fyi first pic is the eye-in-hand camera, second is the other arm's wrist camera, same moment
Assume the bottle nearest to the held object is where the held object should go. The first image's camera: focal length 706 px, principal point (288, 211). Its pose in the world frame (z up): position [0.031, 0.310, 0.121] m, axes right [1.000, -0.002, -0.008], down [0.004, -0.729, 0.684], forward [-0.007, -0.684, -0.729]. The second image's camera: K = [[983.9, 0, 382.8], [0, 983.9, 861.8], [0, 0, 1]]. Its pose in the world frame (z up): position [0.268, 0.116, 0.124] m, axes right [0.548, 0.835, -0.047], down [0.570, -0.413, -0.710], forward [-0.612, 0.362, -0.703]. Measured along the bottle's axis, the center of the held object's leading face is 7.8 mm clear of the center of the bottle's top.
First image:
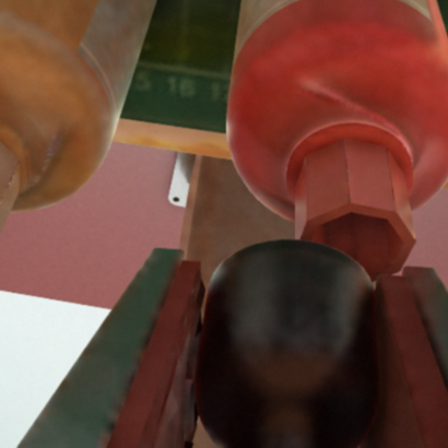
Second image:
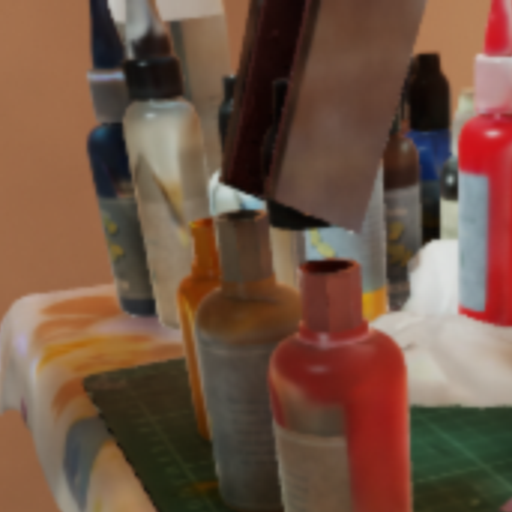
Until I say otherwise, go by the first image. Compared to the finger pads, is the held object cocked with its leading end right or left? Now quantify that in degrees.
0°
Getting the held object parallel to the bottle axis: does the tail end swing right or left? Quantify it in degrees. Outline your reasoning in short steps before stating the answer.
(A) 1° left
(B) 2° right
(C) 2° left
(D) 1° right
Leading end at (291, 296)
10 mm back along its center line: (288, 368)
If it were straight, that would be at (290, 369)
The difference has a component of 2.5 px left
At about 9.54 px/mm, that's 2.5 / 9.54 = 0.3 mm
Its tail end leans asin(0.3 / 10) = 2° that way, so its leading end points right
=> B
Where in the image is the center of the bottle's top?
(355, 247)
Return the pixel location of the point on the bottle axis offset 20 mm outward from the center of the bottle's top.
(367, 388)
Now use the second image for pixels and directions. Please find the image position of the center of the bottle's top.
(329, 266)
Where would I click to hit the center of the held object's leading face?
(309, 221)
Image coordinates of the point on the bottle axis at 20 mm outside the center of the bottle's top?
(321, 163)
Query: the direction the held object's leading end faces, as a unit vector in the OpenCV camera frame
[0.05, 0.73, 0.68]
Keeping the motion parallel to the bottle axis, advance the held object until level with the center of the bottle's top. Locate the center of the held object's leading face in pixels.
(312, 259)
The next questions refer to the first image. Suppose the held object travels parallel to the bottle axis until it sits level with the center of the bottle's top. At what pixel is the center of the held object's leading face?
(291, 247)
